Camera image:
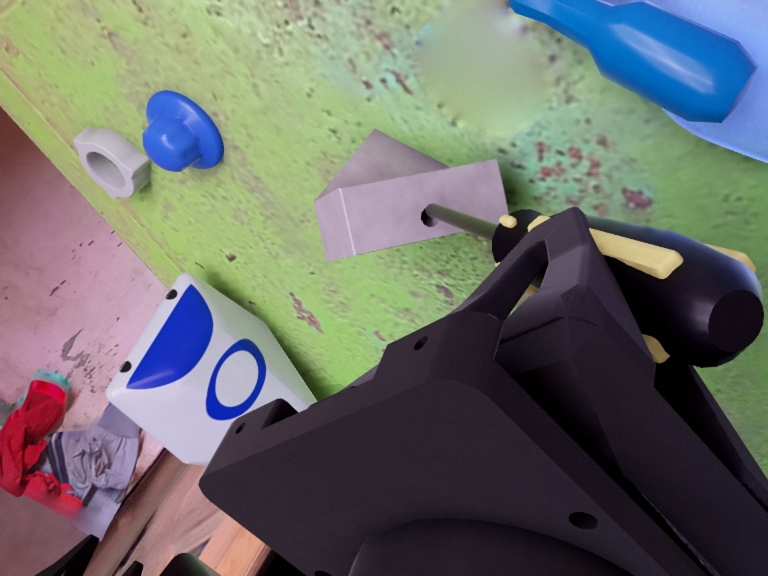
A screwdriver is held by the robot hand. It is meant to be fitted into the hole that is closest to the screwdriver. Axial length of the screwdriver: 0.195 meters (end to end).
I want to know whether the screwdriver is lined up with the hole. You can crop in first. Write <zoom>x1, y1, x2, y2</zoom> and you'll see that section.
<zoom>380, 140, 480, 240</zoom>
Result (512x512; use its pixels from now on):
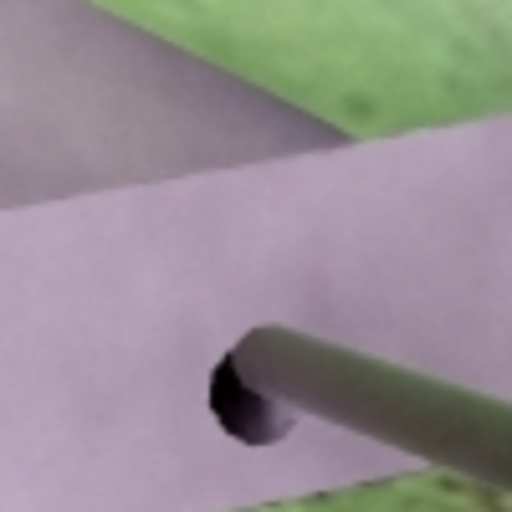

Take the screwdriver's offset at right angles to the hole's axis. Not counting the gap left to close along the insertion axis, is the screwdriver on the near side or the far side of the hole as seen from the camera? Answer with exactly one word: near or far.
near

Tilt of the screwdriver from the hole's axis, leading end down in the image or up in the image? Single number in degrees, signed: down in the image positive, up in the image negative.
-11

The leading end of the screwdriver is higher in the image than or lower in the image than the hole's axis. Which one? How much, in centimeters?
Higher, 0.4 cm

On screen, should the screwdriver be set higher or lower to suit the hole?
lower

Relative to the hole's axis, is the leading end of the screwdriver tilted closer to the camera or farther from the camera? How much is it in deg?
Farther, 9°

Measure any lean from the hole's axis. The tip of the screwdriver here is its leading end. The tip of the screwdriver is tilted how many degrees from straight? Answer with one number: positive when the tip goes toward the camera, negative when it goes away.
-9°

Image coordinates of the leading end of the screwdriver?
(232, 346)

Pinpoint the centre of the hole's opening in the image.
(256, 394)

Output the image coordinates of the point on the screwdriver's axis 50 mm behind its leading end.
(439, 422)

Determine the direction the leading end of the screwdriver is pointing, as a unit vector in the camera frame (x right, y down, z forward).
[-0.24, -0.21, 0.95]

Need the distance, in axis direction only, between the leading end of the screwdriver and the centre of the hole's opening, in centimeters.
0.6 cm

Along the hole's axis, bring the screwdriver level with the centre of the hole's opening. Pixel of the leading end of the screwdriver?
(205, 355)
